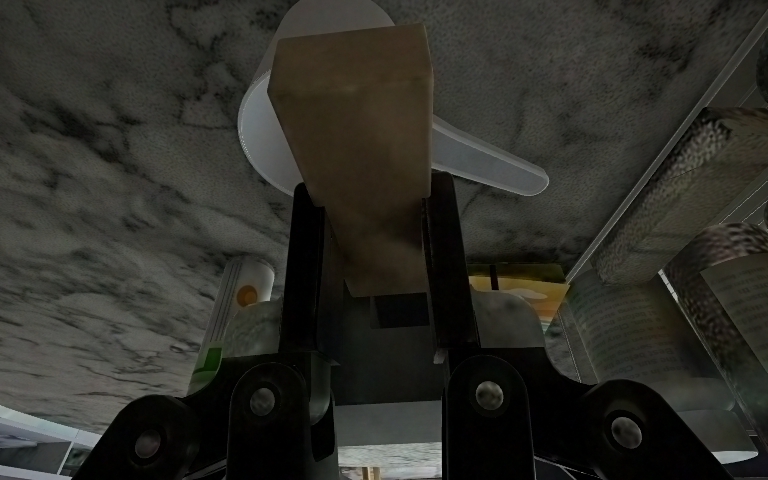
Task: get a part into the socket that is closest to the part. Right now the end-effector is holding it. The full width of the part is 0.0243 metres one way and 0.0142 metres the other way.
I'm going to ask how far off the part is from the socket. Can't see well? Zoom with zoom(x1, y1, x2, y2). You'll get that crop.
zoom(170, 0, 630, 460)
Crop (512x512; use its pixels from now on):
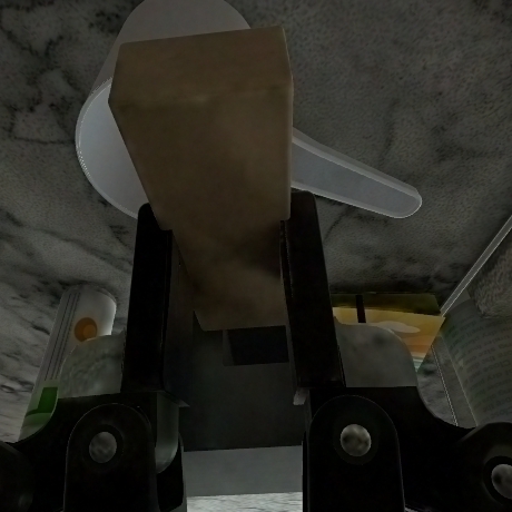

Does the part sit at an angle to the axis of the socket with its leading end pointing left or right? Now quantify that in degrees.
0°

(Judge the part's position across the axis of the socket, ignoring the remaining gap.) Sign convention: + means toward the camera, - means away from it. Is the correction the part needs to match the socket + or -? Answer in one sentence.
The correction is +.

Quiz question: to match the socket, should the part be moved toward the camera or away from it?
Toward it

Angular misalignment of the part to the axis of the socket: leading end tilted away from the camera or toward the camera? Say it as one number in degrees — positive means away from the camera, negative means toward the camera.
7
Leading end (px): [243, 306]
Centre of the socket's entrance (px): [266, 339]
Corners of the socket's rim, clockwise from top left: [222, 319], [307, 313], [314, 360], [222, 366]
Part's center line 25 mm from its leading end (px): [235, 259]
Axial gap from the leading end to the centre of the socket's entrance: 7.0 mm
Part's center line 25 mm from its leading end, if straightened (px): [233, 249]
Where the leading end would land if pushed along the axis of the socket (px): [245, 319]
